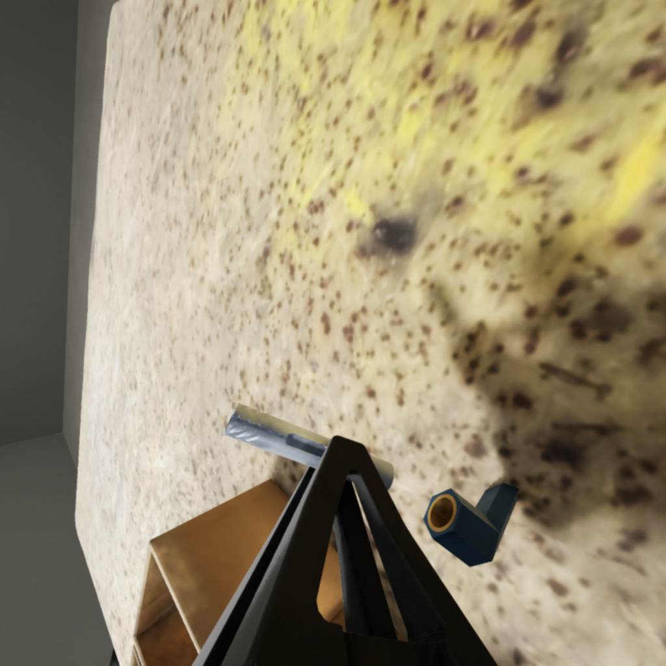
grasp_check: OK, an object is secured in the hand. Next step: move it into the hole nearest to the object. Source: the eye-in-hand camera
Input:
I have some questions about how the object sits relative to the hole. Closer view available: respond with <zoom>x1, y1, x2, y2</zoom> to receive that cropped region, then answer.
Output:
<zoom>280, 360, 480, 560</zoom>
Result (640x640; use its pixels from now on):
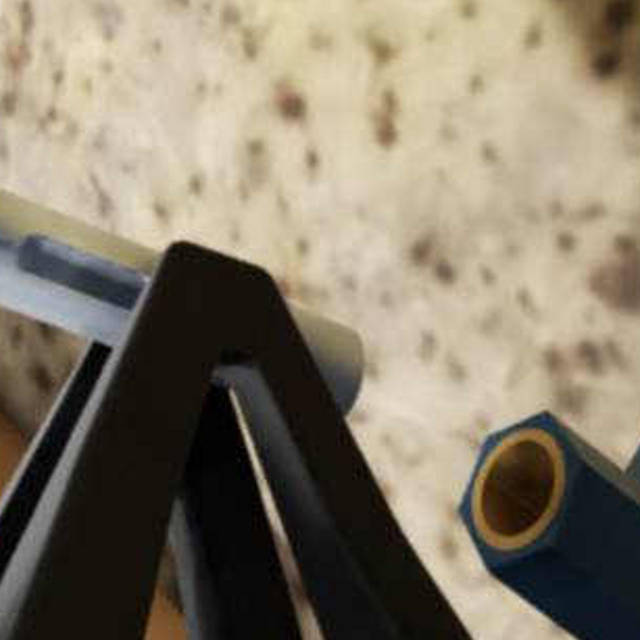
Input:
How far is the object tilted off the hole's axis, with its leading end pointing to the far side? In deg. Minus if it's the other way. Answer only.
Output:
3
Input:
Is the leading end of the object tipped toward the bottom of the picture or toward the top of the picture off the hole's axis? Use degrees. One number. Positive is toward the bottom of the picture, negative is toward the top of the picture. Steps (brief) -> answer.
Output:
Leading end at (337, 375)
30 mm back along its center line: (138, 299)
If it were straight, that would be at (164, 242)
The difference has a component of 60.5 px toward the bottom of the picture
At about 8.12 px/mm, that's 60.5 / 8.12 = 7.5 mm
Its rear end leans asin(7.5 / 30) = 14° that way, so its leading end points toward the top of the picture
So: -14
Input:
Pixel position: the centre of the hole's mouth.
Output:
(516, 487)
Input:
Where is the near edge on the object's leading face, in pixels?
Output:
(359, 392)
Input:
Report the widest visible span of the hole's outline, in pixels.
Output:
100
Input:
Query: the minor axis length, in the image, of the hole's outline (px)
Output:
68
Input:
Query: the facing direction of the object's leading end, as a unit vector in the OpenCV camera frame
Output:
[0.88, 0.42, 0.22]
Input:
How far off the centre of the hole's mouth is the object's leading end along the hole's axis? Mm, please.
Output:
30.4 mm
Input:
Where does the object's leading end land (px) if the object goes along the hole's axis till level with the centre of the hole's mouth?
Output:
(503, 503)
